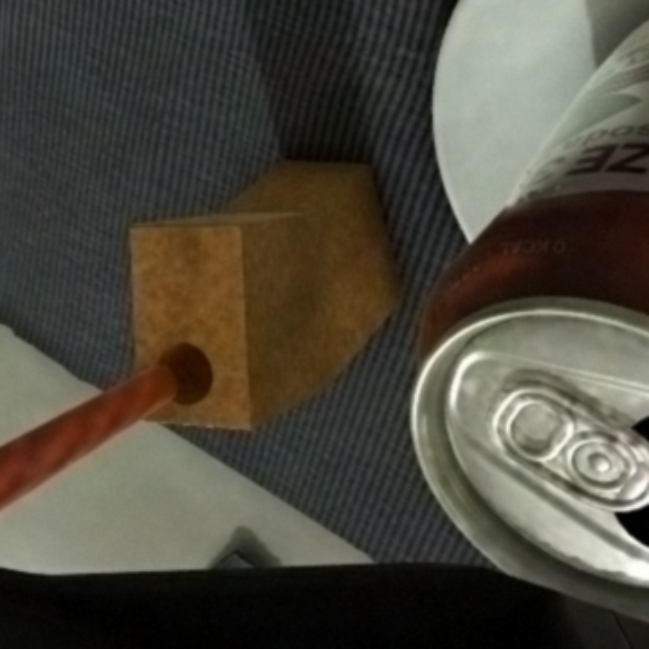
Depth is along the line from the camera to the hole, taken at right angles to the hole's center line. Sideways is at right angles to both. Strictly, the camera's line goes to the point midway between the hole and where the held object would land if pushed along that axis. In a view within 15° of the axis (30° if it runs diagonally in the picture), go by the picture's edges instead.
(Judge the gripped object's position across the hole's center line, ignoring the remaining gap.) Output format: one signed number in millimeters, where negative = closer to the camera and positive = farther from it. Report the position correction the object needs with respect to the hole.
-2.3
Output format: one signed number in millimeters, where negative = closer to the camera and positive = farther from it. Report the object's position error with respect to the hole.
2.3
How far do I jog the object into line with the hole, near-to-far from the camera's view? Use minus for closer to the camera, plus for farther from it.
-2.3 mm
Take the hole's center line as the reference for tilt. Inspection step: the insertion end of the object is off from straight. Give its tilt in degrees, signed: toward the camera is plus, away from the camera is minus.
-9°
